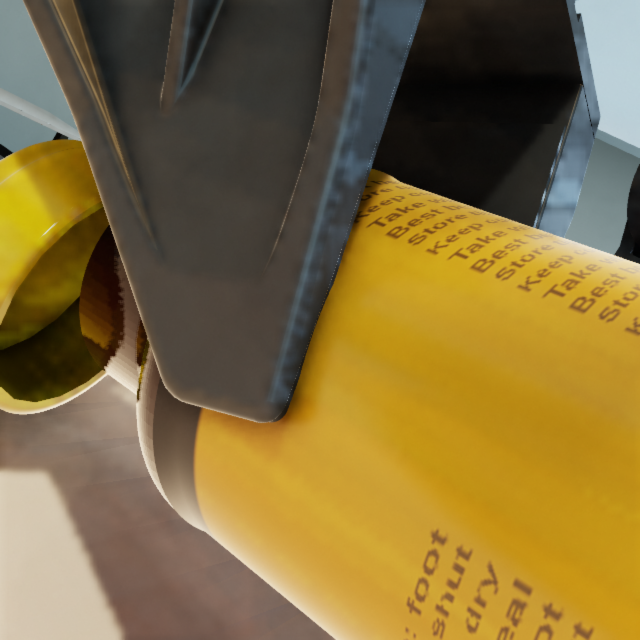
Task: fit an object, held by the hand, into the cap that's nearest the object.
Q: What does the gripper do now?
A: Swing the object's tail end 4° down in the image and 20° away from the camera, pivoting on its leading end. Shift the object 9 mm down in the image. Then slide it straight in.

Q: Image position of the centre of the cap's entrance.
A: (95,303)

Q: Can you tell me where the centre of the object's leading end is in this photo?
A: (178,284)

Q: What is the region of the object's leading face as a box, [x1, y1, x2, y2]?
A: [79, 176, 259, 385]

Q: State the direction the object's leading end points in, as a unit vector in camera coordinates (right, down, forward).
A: [-0.73, -0.37, 0.57]

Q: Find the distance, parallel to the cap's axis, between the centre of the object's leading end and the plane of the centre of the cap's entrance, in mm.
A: 9 mm

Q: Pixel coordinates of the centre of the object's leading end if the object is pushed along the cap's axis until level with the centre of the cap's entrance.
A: (135,253)

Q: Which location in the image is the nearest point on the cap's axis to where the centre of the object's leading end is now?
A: (138,335)
